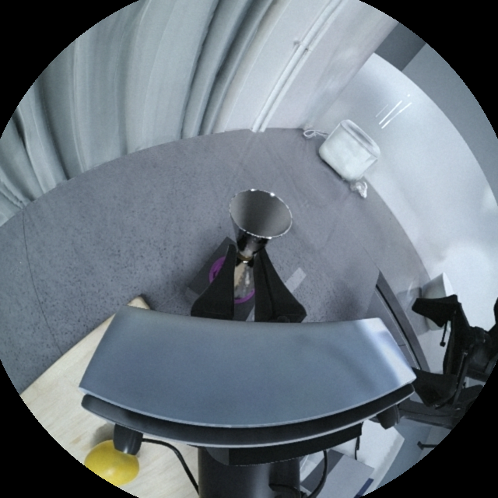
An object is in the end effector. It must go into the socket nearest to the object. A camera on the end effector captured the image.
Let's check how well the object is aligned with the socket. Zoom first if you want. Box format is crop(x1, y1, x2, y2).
crop(170, 130, 370, 330)
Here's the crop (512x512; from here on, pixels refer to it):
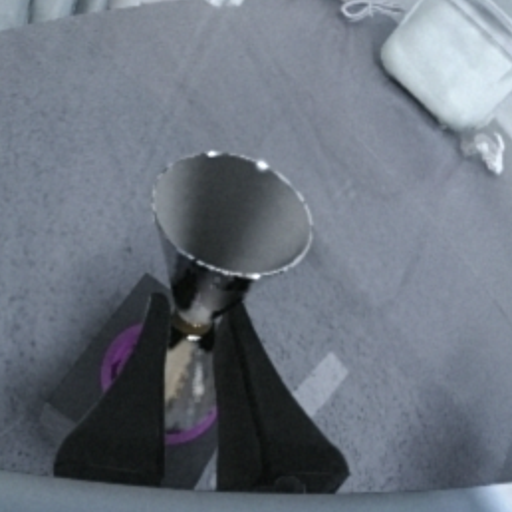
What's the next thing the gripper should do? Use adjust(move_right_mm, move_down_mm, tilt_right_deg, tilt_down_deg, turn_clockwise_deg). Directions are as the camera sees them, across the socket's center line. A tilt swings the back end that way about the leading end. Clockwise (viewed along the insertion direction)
adjust(2.2, -5.4, 11, 3, 0)
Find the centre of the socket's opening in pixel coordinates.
(164, 380)
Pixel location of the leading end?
(168, 382)
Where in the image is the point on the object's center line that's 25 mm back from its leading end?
(177, 359)
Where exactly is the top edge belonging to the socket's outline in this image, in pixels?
(165, 331)
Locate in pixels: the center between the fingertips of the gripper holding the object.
(191, 313)
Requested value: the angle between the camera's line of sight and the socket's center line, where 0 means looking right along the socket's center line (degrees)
26
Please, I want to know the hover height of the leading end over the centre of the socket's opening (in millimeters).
13.0
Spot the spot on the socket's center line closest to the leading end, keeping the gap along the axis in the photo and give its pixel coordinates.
(173, 371)
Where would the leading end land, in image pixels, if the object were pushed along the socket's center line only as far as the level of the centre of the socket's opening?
(159, 390)
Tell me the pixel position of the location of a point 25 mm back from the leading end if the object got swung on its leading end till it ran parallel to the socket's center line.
(188, 364)
